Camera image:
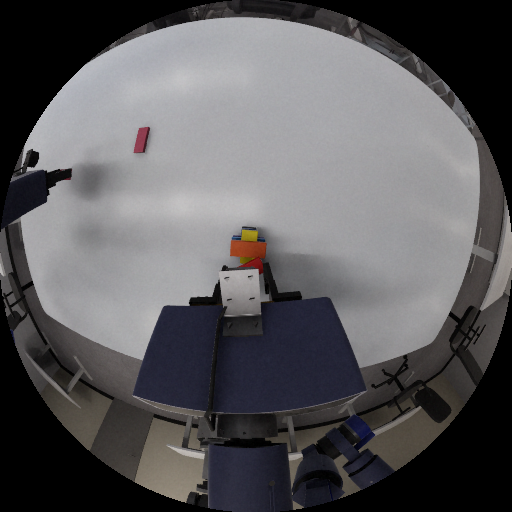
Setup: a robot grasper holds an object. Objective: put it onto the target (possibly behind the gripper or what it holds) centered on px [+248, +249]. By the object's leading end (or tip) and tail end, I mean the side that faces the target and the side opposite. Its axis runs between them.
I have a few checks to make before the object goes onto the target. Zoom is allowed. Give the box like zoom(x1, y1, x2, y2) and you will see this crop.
zoom(200, 220, 300, 320)
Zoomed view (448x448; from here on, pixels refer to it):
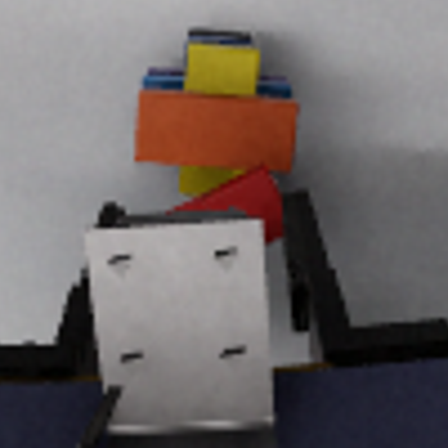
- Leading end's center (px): (212, 226)
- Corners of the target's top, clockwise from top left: (136, 91), (300, 103), (292, 174), (133, 163)
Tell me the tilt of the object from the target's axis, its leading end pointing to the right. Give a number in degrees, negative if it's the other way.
0
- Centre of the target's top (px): (215, 133)
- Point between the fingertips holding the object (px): (207, 222)
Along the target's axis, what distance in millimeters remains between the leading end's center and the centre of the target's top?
Can't tell exactly at this size: probably 0 to 19 mm. A closer look would settle it.
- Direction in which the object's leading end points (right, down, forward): [-0.02, -0.27, 0.96]
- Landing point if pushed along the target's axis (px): (212, 223)
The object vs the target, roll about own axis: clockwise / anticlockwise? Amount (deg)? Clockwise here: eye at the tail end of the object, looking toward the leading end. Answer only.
Anticlockwise, 32 degrees
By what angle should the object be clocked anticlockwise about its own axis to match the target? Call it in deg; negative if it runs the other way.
-32
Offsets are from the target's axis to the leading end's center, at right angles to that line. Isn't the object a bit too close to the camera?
No
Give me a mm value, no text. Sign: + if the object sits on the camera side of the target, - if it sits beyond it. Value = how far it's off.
-26
